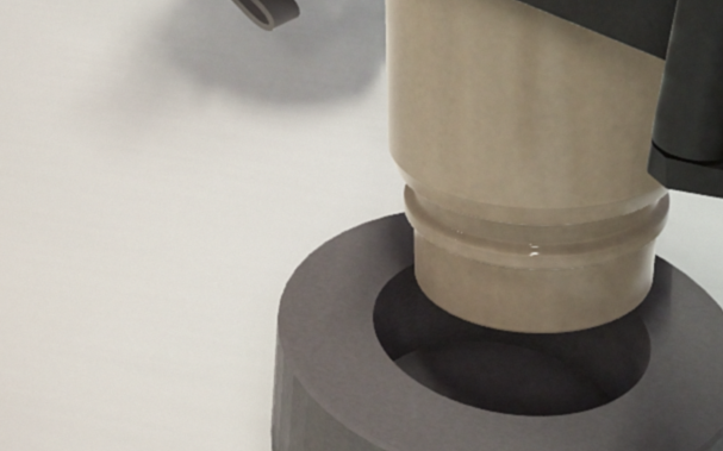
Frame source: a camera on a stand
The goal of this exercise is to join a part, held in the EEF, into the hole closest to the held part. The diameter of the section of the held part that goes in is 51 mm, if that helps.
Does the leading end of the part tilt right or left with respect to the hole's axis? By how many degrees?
6° right
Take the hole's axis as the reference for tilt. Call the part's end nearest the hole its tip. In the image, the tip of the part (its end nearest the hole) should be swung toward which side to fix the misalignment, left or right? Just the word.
left
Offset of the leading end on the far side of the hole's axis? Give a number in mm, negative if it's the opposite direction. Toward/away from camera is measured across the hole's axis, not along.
14.3
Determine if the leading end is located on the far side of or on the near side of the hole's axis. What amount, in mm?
14.3 mm to the far side
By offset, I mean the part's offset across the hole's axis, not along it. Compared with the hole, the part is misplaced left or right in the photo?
Right
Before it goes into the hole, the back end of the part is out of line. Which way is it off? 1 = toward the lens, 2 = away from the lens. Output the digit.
2
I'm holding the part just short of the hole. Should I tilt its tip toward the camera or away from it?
Away from the camera.
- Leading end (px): (532, 271)
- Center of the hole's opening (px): (511, 326)
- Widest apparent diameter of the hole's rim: 280 px
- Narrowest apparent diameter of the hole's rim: 161 px
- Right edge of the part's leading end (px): (652, 279)
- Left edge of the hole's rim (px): (374, 302)
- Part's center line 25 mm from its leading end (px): (536, 158)
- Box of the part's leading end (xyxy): [414, 216, 651, 334]
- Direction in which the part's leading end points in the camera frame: [0.04, 0.88, 0.47]
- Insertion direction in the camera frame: [-0.06, 0.84, 0.53]
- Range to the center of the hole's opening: 28.2 cm
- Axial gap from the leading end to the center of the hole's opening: 4.1 mm
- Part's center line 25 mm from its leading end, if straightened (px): (550, 162)
